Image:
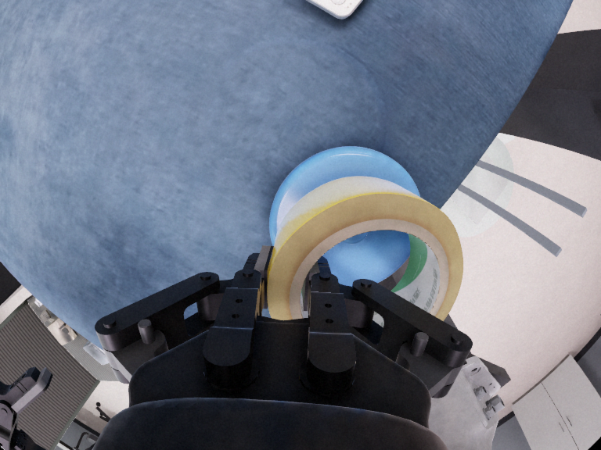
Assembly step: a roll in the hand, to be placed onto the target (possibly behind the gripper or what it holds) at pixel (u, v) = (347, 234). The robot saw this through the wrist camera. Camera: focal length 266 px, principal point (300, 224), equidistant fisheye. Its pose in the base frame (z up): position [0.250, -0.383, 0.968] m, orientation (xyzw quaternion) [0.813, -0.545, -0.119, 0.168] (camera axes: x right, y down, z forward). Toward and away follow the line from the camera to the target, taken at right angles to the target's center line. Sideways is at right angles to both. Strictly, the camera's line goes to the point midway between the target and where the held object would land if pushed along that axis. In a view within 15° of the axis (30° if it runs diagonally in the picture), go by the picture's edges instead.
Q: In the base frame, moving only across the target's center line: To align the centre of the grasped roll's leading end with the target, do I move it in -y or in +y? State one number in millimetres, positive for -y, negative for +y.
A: -10.5
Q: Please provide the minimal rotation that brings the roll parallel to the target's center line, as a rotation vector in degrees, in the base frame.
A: [0, -4, 0]
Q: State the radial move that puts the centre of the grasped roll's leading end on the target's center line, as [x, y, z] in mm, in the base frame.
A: [10.3, 10.5, 0.0]
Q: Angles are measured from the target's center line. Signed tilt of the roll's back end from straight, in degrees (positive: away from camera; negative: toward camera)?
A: -3°
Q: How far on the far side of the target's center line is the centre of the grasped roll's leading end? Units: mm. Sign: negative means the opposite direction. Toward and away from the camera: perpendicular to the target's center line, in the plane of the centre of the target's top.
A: 14.7
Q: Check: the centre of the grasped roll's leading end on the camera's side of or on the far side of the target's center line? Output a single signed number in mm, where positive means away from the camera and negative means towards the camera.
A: 14.7
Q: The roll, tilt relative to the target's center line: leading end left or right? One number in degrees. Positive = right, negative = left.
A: -3
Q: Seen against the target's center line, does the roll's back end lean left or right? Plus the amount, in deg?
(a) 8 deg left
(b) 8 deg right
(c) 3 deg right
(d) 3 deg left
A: c
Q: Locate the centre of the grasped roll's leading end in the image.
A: (356, 256)
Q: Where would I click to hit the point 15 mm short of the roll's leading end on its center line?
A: (360, 267)
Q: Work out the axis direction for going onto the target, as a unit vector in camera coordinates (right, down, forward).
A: [0.01, -0.40, 0.91]
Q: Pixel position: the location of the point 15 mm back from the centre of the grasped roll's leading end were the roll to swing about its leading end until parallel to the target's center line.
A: (360, 269)
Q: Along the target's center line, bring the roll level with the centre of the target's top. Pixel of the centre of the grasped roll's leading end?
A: (354, 252)
